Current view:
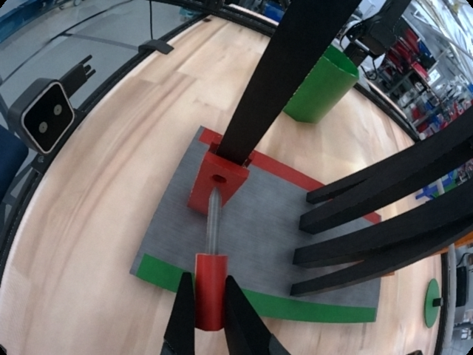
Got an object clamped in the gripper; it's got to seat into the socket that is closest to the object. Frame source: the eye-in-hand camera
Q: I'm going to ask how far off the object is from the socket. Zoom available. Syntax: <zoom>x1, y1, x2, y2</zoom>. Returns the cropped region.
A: <zoom>160, 150, 270, 260</zoom>
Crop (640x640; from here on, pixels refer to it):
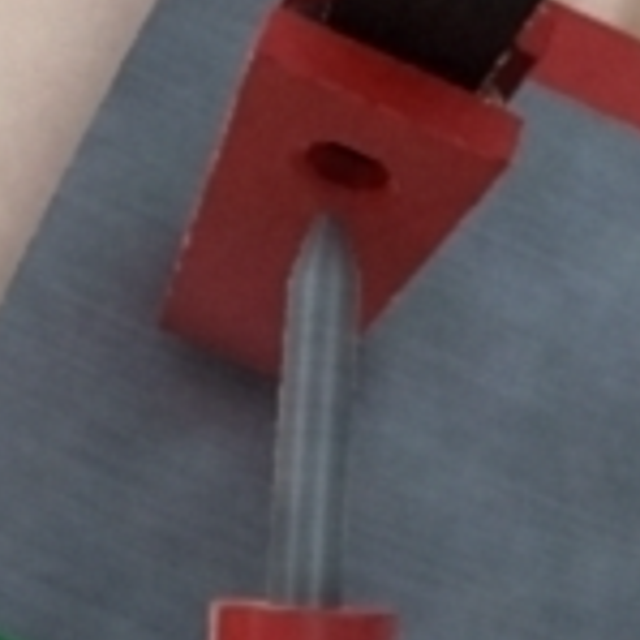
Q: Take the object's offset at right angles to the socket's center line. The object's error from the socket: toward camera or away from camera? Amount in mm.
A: Away from camera, 2.1 mm.
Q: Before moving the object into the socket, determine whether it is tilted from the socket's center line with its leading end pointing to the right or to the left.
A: Left
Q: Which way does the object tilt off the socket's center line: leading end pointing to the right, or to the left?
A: Left
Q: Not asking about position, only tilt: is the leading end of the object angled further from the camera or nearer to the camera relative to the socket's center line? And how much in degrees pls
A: 9 degrees nearer
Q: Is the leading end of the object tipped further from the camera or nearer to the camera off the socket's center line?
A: Nearer
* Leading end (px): [330, 215]
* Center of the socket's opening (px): [343, 175]
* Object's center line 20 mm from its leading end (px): [313, 448]
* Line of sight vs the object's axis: 73 degrees
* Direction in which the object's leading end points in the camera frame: [0.04, -0.94, 0.35]
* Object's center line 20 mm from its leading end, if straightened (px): [250, 426]
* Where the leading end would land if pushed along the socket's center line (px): [341, 186]
